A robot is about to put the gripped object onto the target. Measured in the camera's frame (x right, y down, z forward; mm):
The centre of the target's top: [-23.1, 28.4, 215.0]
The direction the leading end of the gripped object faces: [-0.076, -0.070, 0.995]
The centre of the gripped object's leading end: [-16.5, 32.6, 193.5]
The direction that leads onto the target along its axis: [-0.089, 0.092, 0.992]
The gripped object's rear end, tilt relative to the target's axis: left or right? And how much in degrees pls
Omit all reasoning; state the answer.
left, 1 degree

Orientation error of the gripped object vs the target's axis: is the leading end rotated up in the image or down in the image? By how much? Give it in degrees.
up, 9 degrees

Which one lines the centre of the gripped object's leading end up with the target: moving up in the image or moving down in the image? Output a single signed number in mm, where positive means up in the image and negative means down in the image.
6.2

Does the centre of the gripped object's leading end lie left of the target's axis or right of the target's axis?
right
